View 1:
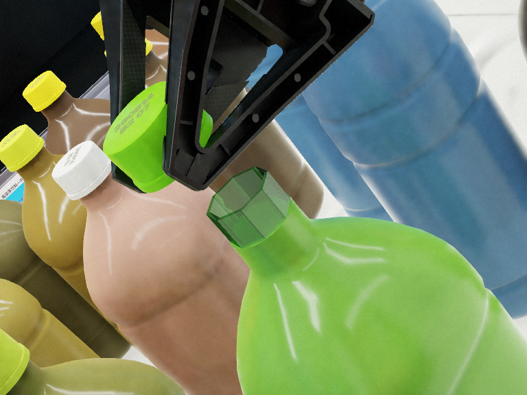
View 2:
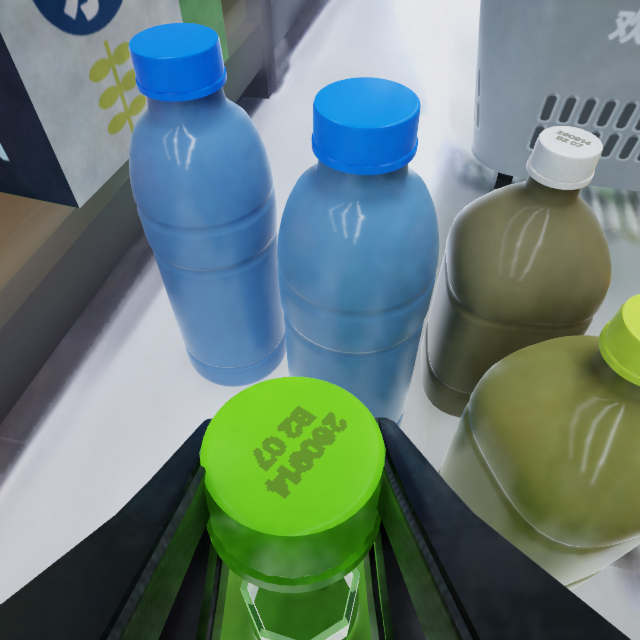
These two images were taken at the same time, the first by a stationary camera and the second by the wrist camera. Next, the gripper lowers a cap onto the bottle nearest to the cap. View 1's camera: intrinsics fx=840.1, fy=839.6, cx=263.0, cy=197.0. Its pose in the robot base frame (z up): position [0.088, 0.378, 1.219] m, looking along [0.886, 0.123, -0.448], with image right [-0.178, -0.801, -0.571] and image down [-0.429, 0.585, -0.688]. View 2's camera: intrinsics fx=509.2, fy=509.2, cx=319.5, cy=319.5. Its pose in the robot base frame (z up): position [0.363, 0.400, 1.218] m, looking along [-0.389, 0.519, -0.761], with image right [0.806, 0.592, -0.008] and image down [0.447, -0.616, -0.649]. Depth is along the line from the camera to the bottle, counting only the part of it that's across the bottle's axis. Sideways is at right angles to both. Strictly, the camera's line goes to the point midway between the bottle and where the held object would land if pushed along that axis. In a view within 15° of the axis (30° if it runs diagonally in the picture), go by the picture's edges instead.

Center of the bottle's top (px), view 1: (236, 192)
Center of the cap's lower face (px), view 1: (175, 152)
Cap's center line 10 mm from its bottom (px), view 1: (153, 132)
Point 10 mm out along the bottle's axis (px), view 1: (219, 172)
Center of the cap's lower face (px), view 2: (294, 499)
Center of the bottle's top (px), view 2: (300, 580)
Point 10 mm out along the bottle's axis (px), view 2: (298, 568)
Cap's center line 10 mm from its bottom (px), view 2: (293, 470)
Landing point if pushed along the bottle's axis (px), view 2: (299, 544)
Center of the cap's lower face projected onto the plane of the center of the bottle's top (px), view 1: (224, 209)
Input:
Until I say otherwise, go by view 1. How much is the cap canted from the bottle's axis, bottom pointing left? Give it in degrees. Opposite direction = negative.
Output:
-7
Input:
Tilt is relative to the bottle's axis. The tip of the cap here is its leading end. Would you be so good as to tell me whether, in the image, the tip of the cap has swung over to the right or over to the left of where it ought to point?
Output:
It has swung 7° over to the right.
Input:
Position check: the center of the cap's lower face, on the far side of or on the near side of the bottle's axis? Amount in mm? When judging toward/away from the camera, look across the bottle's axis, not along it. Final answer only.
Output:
3.6 mm to the near side
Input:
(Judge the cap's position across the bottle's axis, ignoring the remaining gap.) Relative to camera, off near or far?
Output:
Near
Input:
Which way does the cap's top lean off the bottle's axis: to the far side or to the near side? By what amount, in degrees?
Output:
1 deg to the near side
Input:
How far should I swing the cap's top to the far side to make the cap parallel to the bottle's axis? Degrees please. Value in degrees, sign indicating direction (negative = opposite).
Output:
+1
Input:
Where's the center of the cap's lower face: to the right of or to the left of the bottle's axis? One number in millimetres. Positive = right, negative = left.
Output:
-6.6
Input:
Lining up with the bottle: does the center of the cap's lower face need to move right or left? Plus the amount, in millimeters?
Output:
6.6 mm right
